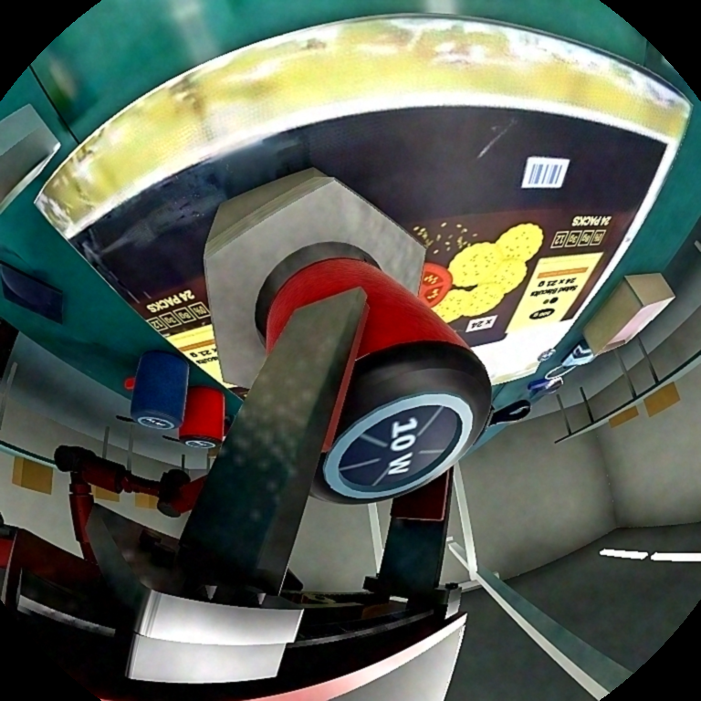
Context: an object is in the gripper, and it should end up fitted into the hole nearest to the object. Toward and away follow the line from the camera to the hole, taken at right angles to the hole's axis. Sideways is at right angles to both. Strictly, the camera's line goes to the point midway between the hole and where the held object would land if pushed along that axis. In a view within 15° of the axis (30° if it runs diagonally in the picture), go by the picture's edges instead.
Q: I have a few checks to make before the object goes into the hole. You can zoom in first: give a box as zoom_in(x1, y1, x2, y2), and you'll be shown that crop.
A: zoom_in(210, 180, 540, 510)
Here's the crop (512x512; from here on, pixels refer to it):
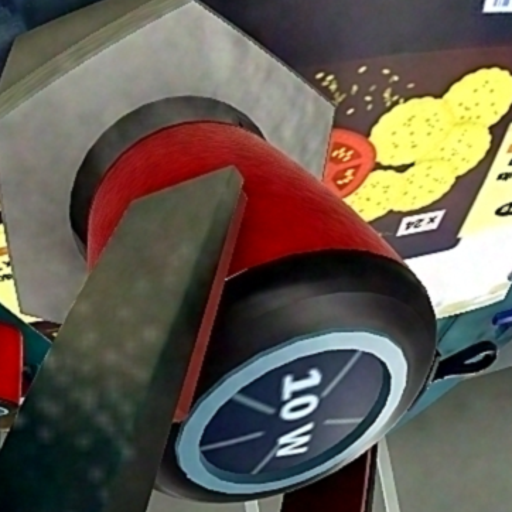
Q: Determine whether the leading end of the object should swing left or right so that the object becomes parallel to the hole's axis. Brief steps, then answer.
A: Leading end at [195, 222]
50 mm back along its center line: [240, 310]
If it were straight, that would be at [264, 307]
The difference has a component of 20.0 px left
At about 3.79 px/mm, that's 20.0 / 3.79 = 5.3 mm
Its back end leans asin(5.3 / 50) = 6° that way, so its leading end points right
So: left
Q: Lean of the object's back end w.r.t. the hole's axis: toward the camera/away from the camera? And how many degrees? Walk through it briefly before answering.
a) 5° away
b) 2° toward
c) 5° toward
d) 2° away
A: Leading end at [195, 222]
50 mm back along its center line: [240, 310]
If it were straight, that would be at [264, 307]
The difference has a component of 11.8 px toward the camera
At about 2.51 px/mm, that's 11.8 / 2.51 = 4.7 mm
Its back end leans asin(4.7 / 50) = 5° that way, so its leading end points away from the camera
So: c
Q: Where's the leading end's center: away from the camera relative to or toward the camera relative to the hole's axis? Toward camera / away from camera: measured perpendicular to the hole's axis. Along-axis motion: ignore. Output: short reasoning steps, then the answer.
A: Leading end at [195, 222], hole at [180, 204]
Gap along the axis ≈ 7.2 mm
Pushed straight in, it lands at [188, 213]
Its miss has a component of 11.9 px away from the camera
Scale that way ≈ 2.33 px/mm
Offset = 11.9 / 2.33 = 5.1 mm
So: away
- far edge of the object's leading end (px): [246, 286]
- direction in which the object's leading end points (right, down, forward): [-0.27, -0.53, 0.80]
